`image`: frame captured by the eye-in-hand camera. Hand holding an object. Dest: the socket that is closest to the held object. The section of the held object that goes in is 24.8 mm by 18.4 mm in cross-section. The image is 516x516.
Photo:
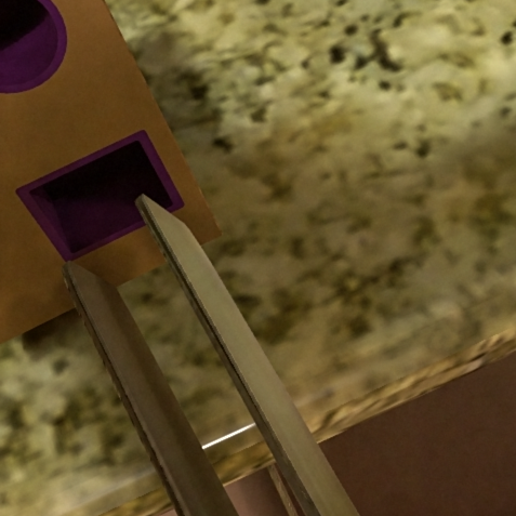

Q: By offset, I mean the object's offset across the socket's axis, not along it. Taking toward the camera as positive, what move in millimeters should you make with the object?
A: 4.3 mm
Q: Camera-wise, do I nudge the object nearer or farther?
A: nearer
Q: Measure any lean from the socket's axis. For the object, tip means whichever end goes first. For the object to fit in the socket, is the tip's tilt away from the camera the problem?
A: No
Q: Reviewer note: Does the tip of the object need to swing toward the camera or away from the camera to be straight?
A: The tip needs to swing 7° away from the camera.
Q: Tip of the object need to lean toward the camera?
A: No
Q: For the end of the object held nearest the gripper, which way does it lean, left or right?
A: right
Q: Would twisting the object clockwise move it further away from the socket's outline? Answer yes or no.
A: No
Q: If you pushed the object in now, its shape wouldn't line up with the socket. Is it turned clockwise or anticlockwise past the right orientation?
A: It's turned anticlockwise past it.
